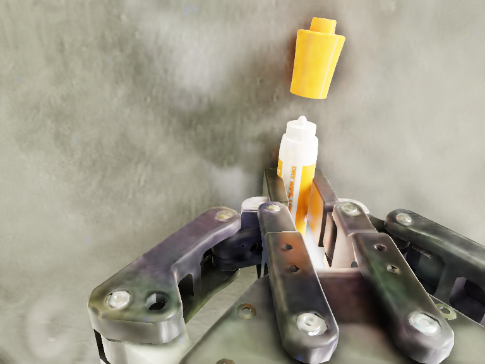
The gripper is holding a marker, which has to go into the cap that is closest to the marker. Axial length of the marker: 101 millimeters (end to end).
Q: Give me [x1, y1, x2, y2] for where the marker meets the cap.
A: [230, 80, 370, 220]
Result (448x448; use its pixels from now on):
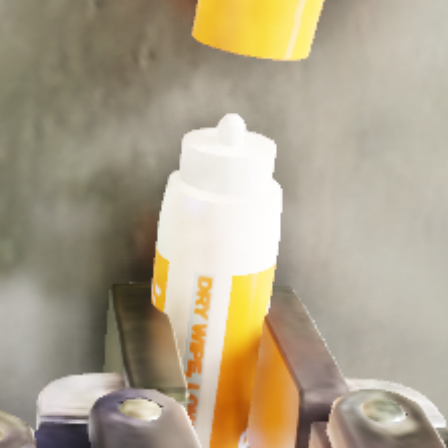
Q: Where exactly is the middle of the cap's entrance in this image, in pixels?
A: [250, 44]
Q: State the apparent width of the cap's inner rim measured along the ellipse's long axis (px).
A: 106
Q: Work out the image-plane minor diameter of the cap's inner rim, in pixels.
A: 20
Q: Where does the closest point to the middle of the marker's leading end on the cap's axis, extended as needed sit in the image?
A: [234, 113]
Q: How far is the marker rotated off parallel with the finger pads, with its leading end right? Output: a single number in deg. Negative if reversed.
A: 0.4
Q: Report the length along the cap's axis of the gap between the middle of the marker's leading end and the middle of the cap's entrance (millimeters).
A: 9
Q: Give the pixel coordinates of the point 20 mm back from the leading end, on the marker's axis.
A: [215, 250]
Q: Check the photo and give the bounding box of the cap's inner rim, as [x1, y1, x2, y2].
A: [197, 30, 302, 58]
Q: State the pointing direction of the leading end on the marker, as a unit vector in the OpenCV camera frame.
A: [0.04, -0.88, -0.47]
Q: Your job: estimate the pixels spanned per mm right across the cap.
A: 7.7
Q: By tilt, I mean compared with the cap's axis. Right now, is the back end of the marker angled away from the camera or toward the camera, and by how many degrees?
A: Away from the camera, 2.1 degrees
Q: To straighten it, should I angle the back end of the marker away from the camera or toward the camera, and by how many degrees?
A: Toward the camera, 2.1 degrees
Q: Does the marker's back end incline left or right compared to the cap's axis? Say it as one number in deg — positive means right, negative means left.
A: 5.0
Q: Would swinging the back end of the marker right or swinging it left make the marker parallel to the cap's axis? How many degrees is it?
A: 5.0 deg left
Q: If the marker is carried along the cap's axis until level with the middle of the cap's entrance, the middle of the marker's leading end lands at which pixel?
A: [248, 44]
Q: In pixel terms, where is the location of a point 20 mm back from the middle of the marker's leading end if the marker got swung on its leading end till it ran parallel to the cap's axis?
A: [203, 250]
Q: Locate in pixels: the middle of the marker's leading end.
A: [233, 114]
